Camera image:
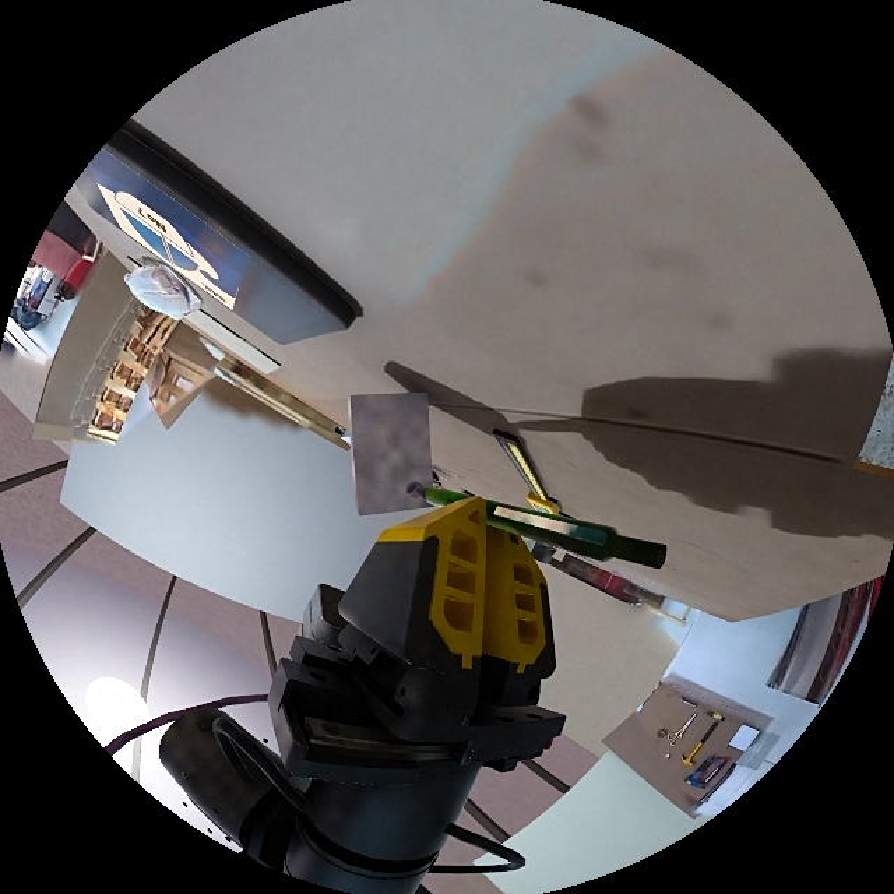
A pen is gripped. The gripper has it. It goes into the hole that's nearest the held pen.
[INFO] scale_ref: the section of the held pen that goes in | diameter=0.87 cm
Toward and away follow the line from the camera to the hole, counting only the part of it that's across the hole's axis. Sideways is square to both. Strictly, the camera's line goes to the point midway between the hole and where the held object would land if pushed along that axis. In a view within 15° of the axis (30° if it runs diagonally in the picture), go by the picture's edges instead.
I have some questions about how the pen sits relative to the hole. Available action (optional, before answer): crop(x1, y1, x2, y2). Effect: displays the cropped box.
crop(360, 410, 500, 550)
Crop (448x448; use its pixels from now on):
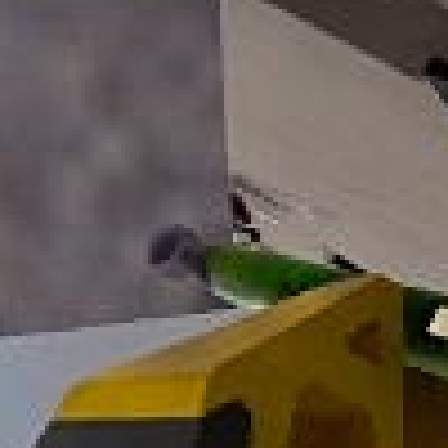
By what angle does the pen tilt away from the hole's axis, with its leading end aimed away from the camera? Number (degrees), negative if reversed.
-4
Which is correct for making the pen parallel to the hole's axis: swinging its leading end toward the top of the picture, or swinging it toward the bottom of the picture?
up
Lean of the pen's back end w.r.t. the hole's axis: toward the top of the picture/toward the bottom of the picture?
up
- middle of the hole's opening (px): (175,252)
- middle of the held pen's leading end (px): (183,255)
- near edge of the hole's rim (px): (152,238)
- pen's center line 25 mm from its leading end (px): (238,273)
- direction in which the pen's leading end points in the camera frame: [-0.45, 0.01, 0.89]
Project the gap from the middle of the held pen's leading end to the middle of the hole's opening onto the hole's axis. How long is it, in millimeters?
Hard to tell at this size: probably 0 to 9 mm. A closer look would settle it.
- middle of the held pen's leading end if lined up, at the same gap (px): (183,257)
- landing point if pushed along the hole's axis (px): (176,251)
